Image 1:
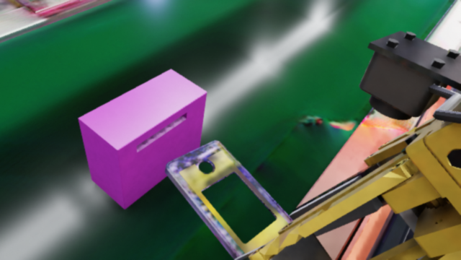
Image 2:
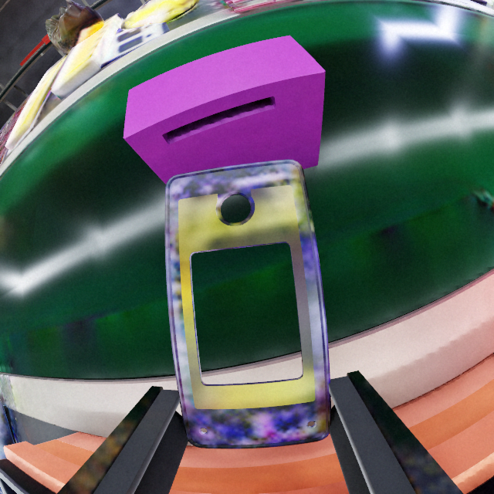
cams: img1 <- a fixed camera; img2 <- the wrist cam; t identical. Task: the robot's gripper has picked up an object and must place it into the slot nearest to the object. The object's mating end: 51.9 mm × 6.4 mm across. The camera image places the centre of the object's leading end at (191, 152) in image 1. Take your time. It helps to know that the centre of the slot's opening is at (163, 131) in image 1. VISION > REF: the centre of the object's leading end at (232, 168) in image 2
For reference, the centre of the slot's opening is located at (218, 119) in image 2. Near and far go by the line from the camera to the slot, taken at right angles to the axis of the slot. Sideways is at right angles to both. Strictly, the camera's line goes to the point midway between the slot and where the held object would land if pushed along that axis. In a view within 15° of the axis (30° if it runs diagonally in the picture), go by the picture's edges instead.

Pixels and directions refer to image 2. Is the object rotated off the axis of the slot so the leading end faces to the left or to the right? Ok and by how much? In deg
9° right
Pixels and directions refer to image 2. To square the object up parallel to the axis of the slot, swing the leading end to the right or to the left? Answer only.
left
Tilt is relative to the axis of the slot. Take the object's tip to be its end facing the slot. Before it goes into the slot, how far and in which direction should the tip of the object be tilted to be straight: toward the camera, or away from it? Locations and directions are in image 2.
6° away from the camera
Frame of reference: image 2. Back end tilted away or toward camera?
away
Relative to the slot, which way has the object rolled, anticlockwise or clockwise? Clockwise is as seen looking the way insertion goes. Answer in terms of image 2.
clockwise
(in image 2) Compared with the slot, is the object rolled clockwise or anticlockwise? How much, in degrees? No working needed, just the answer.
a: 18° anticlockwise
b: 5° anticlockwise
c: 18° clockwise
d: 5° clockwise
d
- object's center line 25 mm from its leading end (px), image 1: (212, 176)
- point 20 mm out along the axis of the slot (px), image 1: (181, 145)
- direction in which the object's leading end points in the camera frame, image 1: [-0.64, -0.66, 0.38]
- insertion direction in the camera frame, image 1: [-0.78, -0.52, 0.35]
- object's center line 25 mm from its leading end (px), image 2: (238, 231)
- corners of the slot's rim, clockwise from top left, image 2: (161, 134), (274, 95), (276, 108), (168, 144)
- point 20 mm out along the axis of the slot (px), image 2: (227, 149)
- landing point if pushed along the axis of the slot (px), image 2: (218, 119)
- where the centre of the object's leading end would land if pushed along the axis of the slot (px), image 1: (162, 132)
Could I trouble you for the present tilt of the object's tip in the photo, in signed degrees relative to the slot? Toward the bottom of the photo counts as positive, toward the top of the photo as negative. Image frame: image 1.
-11°
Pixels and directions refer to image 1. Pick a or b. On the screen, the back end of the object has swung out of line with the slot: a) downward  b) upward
a
